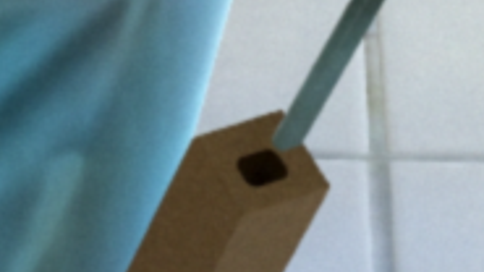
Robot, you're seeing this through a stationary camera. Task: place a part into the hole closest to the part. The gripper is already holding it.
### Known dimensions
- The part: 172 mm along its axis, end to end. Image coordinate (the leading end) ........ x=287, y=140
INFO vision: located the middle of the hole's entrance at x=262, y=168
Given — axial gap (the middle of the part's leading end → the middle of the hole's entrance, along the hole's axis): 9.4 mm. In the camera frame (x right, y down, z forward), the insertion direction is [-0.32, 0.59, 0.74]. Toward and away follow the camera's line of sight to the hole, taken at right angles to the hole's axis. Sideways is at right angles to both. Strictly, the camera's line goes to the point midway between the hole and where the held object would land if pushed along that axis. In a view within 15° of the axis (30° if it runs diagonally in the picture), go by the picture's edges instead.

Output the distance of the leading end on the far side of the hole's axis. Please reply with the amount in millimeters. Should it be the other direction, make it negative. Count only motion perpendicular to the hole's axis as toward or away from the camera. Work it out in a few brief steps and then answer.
Leading end at x=287, y=140, hole at x=262, y=168
Gap along the axis ≈ 9.4 mm
Pushed straight in, it lands at x=266, y=179
Its miss has a component of 8.5 px closer to the camera
Scale that way ≈ 5.73 px/mm
Offset = 8.5 / 5.73 = 1.5 mm
=> -1.5
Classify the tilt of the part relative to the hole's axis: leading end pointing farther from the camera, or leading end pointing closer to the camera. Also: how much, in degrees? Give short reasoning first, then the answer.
If it were straight, the part would be seen about 40° from end-on
It's seen about 40° from end-on
Its rear end leans 40 - 40 = 0°
=> 0°
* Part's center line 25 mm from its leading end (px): x=348, y=32
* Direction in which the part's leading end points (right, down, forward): [-0.34, 0.58, 0.74]
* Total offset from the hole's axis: 1.9 mm
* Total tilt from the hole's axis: 1°
